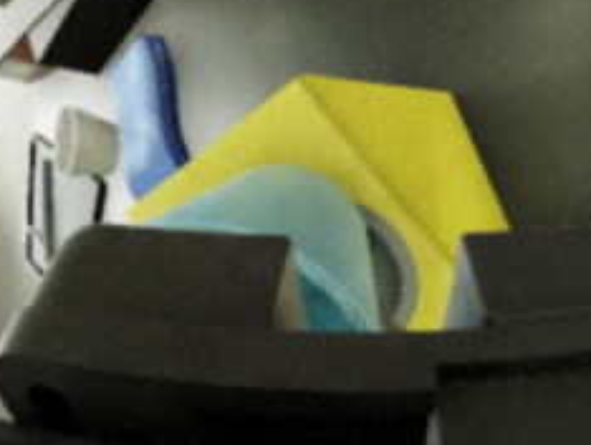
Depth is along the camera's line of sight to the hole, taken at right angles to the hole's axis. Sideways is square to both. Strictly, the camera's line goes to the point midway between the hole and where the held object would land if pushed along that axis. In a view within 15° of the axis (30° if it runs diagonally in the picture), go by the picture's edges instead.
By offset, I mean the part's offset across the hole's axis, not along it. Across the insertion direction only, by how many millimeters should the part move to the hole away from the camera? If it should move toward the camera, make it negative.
+14.4 mm

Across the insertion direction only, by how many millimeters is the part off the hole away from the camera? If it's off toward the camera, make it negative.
-14.4 mm

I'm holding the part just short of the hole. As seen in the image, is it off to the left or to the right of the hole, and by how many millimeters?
To the left, 16.4 mm

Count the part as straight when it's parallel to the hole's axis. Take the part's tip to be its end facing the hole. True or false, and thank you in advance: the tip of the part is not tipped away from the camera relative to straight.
True

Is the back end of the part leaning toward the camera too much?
No
